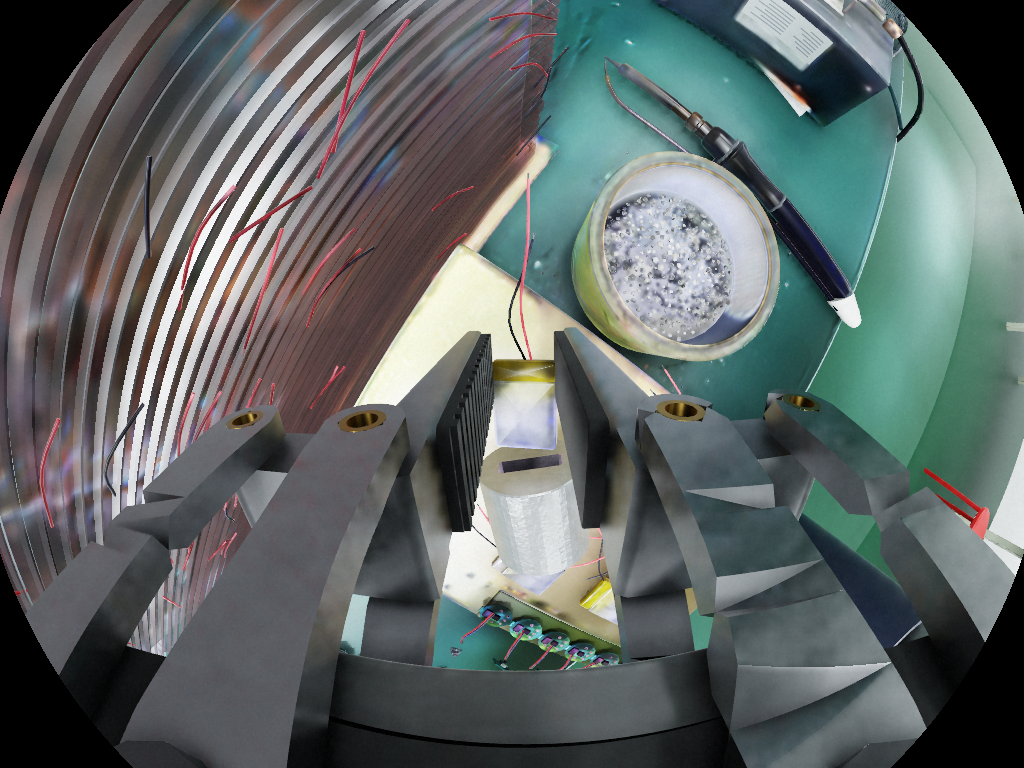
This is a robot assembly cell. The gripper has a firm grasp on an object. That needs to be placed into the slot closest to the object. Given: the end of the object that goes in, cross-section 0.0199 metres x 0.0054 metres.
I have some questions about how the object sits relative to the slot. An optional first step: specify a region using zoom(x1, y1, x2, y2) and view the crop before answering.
zoom(370, 200, 690, 520)
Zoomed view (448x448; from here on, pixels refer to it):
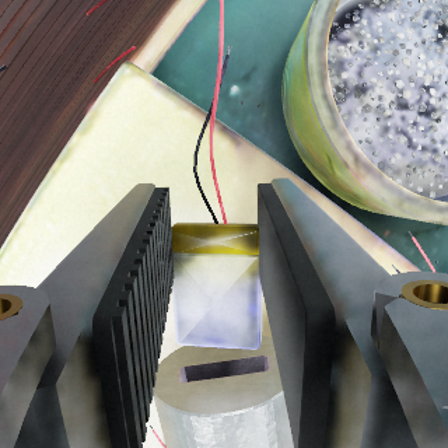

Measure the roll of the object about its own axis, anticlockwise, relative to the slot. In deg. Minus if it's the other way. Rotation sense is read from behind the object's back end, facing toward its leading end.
-11

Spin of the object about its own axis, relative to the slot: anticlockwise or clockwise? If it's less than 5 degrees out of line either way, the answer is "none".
clockwise

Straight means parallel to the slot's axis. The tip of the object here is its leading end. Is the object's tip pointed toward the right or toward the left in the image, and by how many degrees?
Toward the left, 7°

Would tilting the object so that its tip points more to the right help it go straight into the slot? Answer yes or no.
yes

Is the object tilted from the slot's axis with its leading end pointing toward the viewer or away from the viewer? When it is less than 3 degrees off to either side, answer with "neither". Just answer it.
neither

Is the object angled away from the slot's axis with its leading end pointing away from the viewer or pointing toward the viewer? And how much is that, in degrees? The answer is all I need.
away, 1 degree

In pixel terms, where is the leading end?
[218, 343]

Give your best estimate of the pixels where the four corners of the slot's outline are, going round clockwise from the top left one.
[180, 367], [266, 355], [269, 370], [179, 383]

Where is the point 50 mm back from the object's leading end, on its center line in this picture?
[212, 126]

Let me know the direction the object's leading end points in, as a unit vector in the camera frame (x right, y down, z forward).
[0.04, 0.94, 0.34]

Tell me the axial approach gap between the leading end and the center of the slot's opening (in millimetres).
8.2 mm

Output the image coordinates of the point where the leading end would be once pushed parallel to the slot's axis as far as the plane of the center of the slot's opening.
[223, 372]

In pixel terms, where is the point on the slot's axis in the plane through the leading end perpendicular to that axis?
[219, 340]
